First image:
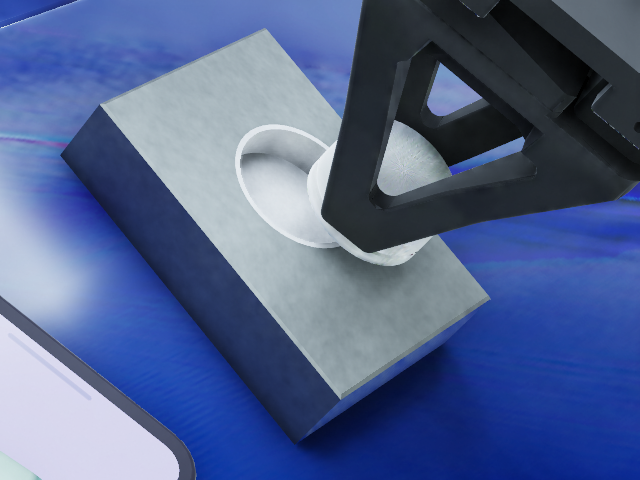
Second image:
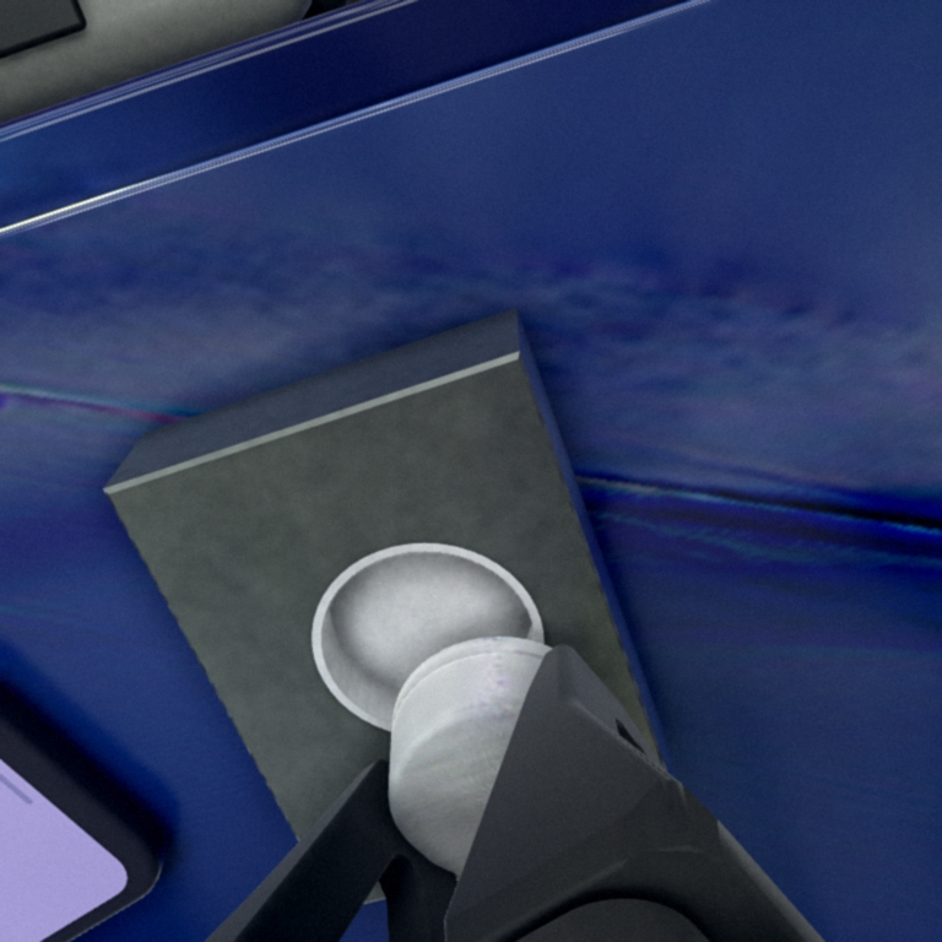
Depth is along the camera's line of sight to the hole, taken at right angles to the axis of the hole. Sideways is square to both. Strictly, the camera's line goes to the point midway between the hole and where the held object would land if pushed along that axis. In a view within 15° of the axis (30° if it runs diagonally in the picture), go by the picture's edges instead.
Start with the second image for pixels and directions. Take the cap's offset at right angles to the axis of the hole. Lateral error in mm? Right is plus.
11 mm
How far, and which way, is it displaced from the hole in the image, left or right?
11 mm right
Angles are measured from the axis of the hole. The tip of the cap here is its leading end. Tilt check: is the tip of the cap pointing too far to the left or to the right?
left
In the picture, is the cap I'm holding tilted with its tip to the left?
Yes
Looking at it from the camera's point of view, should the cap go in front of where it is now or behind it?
front
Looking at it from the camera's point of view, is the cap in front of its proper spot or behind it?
behind
